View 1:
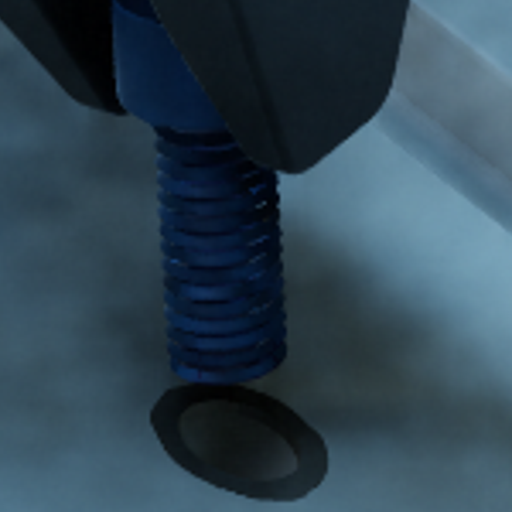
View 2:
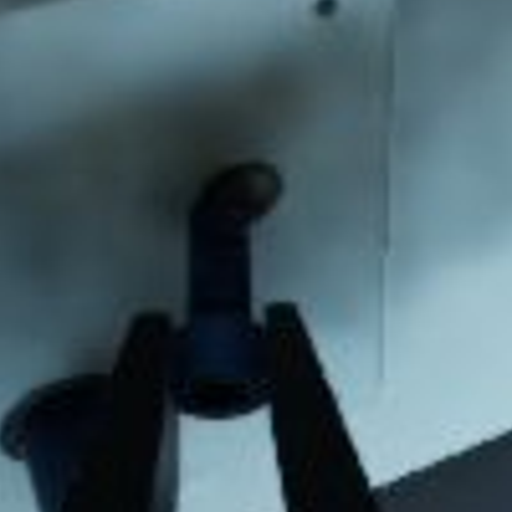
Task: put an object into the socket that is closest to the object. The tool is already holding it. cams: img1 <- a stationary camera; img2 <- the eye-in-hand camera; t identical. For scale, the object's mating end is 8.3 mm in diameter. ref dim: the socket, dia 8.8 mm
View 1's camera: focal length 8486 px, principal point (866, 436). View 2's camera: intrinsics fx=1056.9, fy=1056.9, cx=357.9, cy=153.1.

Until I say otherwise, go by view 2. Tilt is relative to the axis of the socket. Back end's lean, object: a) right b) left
b
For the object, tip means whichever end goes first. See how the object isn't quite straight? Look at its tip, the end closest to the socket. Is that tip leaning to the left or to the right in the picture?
Right
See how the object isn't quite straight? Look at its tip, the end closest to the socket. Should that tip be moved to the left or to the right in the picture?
Left
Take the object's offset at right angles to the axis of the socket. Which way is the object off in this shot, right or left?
It's off to the left.
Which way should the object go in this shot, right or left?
It should go right.
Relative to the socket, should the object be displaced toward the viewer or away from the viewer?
Away from the viewer
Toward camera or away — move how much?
3.0 mm away from the camera.
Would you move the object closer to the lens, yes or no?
No
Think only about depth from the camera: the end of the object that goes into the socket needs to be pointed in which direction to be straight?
Away from the camera
